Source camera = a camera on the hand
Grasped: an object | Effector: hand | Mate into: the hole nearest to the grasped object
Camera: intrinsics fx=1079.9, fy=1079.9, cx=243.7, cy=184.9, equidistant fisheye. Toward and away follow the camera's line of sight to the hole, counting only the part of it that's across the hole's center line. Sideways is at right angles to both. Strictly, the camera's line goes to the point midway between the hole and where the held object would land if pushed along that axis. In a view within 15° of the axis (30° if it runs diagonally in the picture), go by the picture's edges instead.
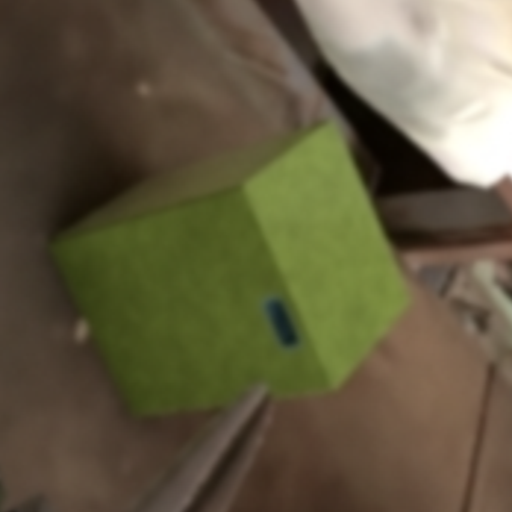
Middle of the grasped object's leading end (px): (266, 391)
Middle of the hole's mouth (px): (281, 323)
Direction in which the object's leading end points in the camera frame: [0.32, -0.27, 0.91]
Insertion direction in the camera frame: [0.51, -0.37, 0.78]
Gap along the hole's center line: 0.0266 m
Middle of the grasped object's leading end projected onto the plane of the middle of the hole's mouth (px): (316, 338)
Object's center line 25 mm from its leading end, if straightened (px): (211, 447)
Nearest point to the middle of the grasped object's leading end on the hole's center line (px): (229, 373)
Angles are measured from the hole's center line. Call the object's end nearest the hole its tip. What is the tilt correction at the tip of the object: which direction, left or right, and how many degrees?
Right, 5°
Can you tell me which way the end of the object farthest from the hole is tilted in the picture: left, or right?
Right
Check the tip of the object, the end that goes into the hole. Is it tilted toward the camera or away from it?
Away from it
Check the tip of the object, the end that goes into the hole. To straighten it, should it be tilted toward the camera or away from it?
Toward the camera
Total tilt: 15 deg
